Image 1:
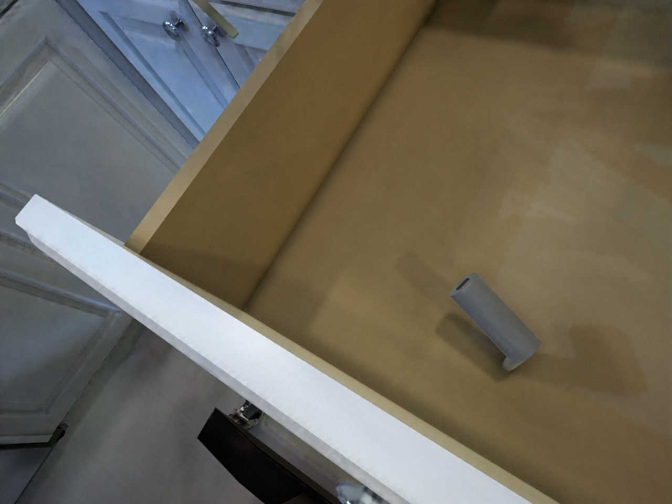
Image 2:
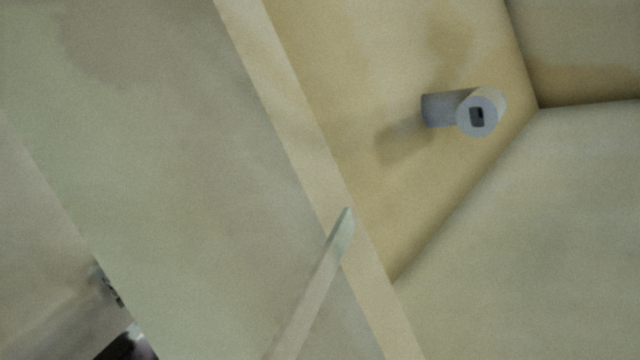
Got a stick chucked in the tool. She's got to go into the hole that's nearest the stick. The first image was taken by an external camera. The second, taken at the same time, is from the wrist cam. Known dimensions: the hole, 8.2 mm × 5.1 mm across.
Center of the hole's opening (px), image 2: [476, 117]
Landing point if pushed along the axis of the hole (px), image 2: [465, 108]
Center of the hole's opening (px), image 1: [462, 284]
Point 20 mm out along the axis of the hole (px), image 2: [470, 124]
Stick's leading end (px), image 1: [236, 35]
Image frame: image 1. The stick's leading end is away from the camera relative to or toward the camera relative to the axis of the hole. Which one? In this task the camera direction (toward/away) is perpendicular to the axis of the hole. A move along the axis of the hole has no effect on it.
Away
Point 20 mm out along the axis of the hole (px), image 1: [433, 252]
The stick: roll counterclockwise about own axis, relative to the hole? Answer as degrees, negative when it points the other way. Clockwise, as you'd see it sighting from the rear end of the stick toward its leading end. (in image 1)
1
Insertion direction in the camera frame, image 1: [0.68, 0.73, -0.03]
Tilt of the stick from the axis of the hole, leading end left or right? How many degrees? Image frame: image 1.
3° right
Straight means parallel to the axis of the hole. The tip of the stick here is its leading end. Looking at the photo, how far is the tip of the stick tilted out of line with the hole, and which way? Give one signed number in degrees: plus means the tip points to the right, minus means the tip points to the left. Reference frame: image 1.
3°
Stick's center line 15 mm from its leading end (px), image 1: [213, 13]
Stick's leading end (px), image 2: [349, 217]
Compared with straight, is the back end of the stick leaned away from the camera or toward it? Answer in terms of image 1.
Toward the camera
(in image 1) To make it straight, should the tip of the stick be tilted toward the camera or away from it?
The tip should be tilted 6° toward the camera.
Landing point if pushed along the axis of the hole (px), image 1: [465, 278]
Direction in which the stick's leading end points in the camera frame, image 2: [0.22, -0.27, 0.94]
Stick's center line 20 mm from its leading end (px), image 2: [326, 257]
